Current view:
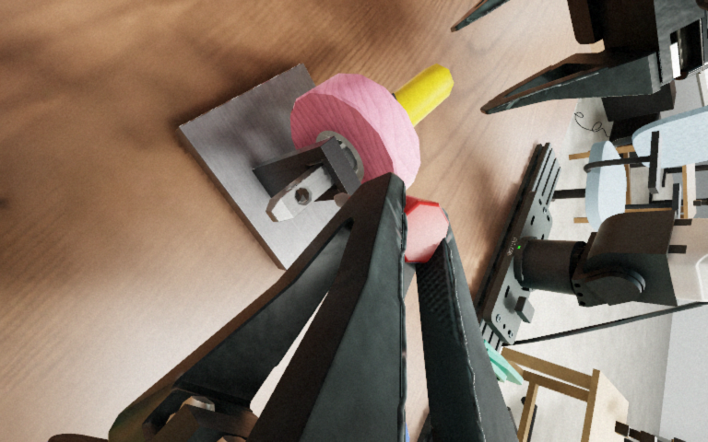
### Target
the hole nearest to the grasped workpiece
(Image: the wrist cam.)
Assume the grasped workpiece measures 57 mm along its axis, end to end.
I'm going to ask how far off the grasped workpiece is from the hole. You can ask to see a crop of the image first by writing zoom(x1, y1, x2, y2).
zoom(260, 140, 360, 240)
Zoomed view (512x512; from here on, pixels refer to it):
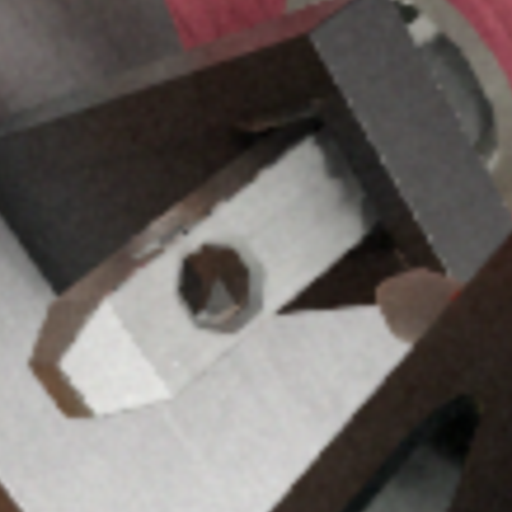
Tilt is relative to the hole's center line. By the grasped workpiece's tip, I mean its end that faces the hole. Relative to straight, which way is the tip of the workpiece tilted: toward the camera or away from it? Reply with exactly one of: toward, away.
away
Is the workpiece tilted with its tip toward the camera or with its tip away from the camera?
It's tilted 15.6° with its tip away from the camera.
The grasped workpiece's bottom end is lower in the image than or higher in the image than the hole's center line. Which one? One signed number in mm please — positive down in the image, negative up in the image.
+2.7
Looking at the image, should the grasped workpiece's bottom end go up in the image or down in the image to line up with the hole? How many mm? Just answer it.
up, 2.7 mm
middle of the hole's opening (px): (220, 281)
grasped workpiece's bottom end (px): (389, 295)
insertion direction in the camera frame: [-0.62, 0.00, 0.78]
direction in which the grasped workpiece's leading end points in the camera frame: [-0.41, -0.21, 0.89]
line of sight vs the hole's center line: 29.9°
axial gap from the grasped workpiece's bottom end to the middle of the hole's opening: 25.4 mm
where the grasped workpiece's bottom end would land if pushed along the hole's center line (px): (223, 312)
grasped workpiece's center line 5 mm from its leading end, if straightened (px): (428, 291)
